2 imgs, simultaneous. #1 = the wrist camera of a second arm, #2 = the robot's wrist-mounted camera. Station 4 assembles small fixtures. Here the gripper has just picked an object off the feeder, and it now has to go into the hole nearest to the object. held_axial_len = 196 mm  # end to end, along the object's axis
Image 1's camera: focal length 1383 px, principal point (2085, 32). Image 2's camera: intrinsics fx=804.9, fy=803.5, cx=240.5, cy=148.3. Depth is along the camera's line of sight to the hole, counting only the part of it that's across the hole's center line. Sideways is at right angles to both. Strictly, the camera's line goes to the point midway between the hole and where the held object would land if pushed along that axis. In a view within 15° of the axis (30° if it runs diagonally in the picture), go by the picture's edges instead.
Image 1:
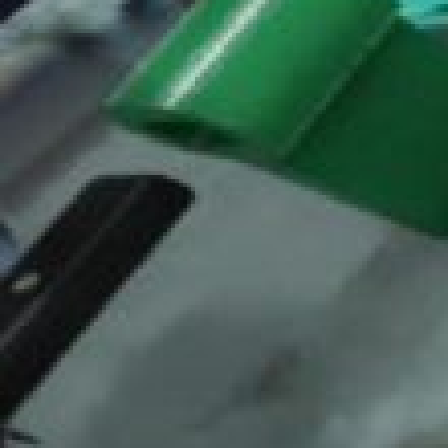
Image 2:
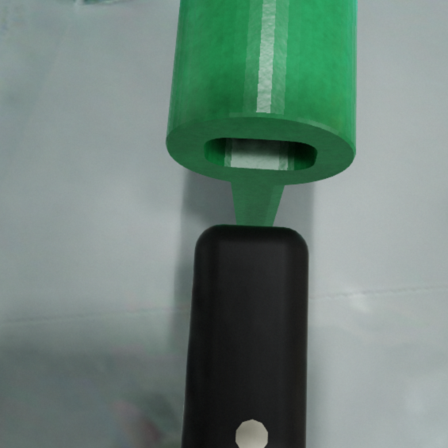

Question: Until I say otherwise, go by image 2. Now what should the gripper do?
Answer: It's lined up and straight, so push it straight in.

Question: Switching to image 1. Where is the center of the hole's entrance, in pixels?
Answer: (193, 134)

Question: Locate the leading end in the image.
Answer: (153, 179)

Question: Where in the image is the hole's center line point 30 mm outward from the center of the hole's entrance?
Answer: (97, 245)

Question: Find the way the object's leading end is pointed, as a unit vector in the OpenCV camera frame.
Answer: [0.00, -0.83, 0.56]

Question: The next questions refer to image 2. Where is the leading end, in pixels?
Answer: (252, 230)

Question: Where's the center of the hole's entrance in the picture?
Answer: (260, 154)

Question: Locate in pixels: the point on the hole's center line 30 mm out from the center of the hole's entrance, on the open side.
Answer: (249, 347)

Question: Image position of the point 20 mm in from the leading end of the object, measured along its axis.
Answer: (246, 364)

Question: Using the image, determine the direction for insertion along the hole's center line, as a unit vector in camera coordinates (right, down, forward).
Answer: [0.06, -0.93, 0.37]

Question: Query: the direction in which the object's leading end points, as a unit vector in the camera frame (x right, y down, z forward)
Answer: [0.05, -0.92, 0.38]

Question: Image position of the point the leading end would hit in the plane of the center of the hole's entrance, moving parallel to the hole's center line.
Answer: (257, 154)

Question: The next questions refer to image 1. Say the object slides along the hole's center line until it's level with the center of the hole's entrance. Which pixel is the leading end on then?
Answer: (191, 134)
